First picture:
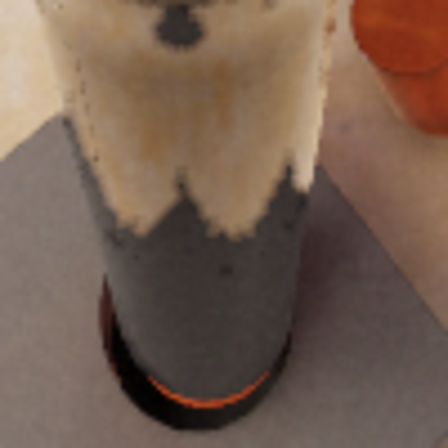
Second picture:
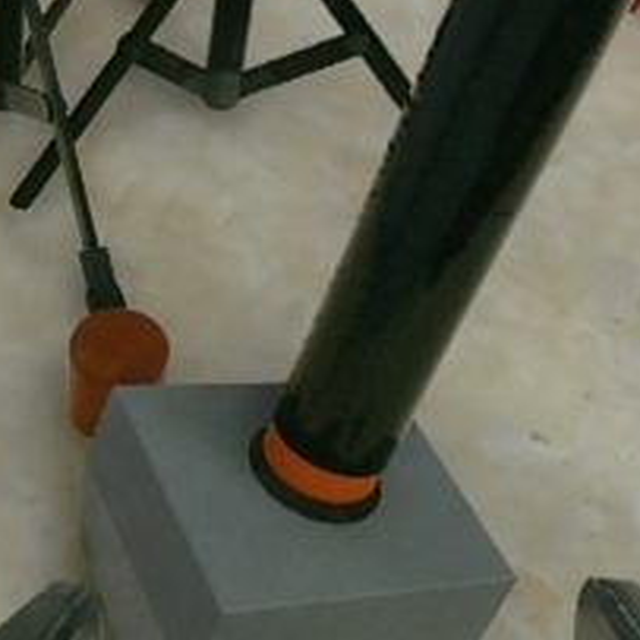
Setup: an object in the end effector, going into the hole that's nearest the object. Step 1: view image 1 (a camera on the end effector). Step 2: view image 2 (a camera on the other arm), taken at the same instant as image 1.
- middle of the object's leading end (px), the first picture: (204, 305)
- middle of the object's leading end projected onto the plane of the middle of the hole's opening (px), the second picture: (316, 467)
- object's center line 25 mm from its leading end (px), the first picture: (202, 266)
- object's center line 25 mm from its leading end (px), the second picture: (353, 389)
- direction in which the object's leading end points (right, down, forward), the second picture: [-0.36, 0.81, 0.47]
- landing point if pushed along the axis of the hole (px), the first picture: (205, 307)
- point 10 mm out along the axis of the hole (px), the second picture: (329, 444)
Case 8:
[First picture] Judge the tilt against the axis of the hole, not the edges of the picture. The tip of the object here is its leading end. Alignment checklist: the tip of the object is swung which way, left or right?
left
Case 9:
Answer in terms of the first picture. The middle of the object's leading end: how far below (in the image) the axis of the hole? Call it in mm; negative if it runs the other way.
-0.1
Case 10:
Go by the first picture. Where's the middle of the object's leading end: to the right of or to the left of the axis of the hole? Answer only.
right
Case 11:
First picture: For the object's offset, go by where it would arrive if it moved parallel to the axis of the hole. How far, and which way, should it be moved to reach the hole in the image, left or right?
1.7 mm left
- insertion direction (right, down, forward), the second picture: [-0.36, 0.77, 0.52]
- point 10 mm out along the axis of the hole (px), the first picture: (191, 293)
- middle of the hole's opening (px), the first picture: (196, 307)
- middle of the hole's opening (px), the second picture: (315, 471)
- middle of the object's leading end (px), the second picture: (318, 463)
